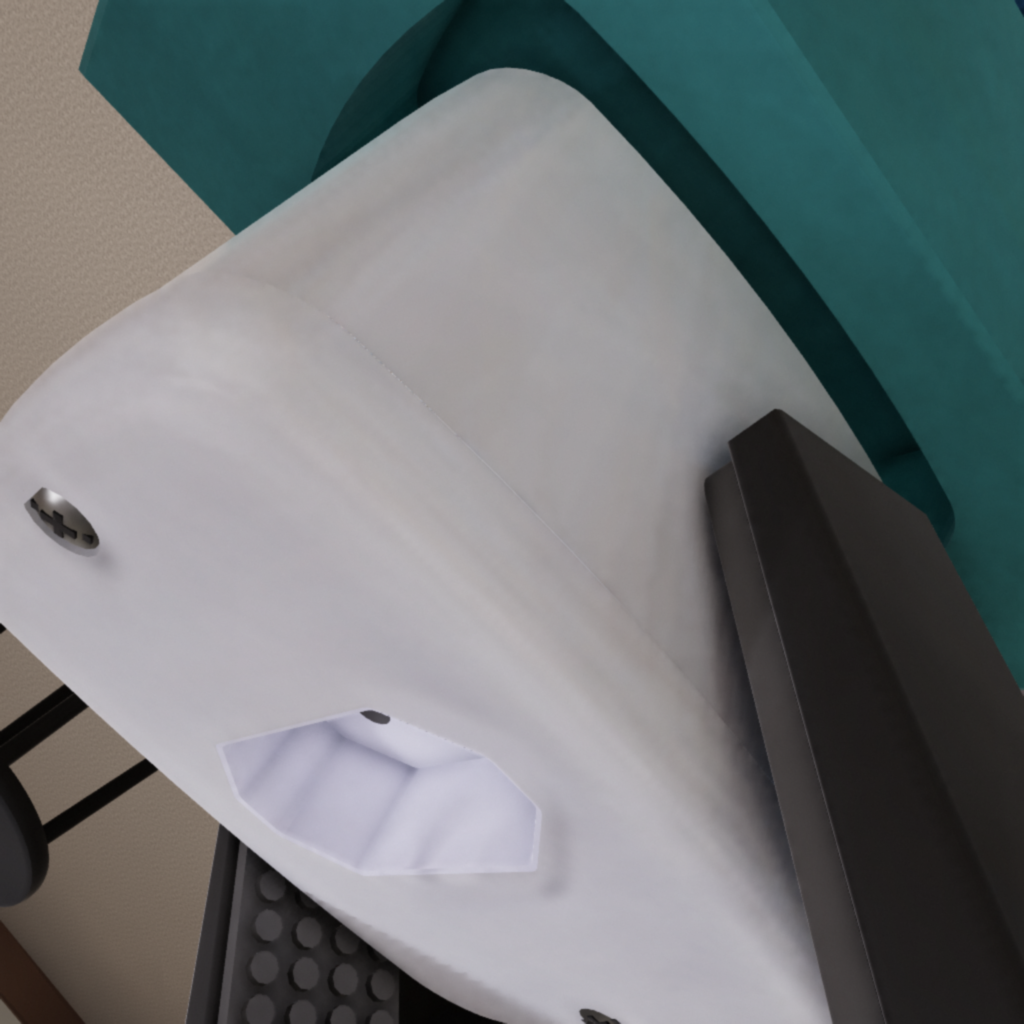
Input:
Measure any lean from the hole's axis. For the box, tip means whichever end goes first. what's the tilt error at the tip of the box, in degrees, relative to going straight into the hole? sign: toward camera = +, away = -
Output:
-15°
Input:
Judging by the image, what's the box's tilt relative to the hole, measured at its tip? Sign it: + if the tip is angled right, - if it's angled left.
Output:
-3°
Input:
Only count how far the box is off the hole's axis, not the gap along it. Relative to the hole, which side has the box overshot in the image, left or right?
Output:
Right
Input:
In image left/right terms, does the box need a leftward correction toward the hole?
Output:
Yes
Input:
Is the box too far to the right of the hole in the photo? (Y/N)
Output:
Y
